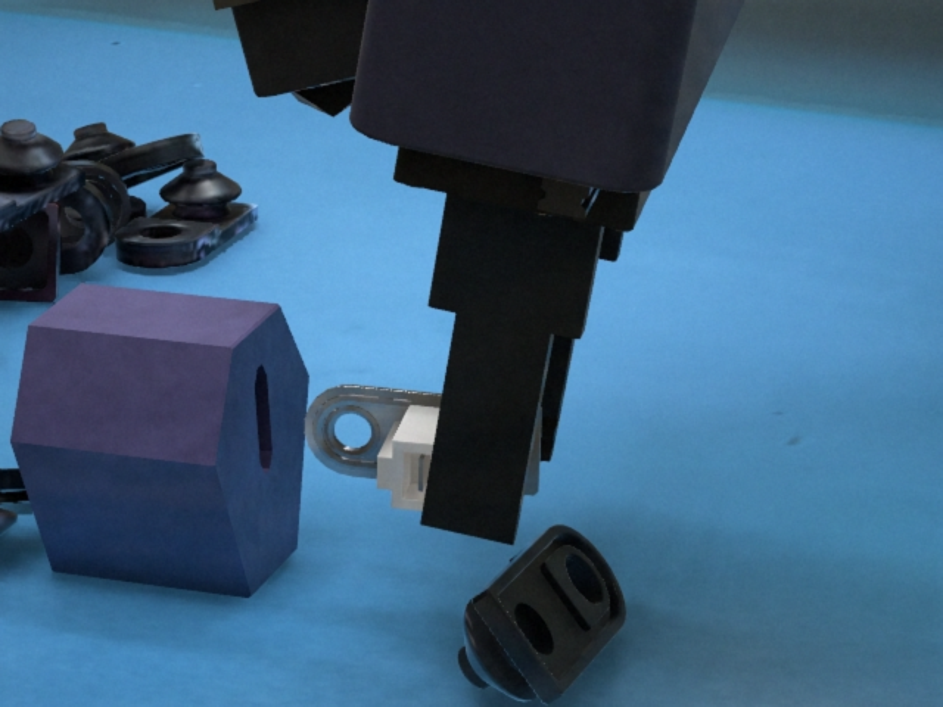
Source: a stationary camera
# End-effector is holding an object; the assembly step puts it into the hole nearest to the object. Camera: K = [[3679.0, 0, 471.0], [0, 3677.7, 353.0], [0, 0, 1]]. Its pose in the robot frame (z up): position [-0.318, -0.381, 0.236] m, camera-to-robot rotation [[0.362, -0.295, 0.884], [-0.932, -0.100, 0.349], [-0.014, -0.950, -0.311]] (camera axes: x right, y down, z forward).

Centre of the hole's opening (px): (263, 419)
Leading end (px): (304, 425)
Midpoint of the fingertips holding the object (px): (489, 484)
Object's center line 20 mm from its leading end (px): (419, 437)
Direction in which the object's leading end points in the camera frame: [-0.98, -0.10, 0.16]
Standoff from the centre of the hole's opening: 0.0078 m
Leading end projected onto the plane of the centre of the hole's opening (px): (263, 420)
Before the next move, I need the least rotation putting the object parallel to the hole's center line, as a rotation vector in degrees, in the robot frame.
[-3, 0, -11]
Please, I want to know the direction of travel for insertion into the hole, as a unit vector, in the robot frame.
[0.00, 1.00, 0.00]
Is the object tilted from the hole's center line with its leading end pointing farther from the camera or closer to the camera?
Closer
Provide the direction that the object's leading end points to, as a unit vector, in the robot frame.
[-0.18, 0.98, 0.06]
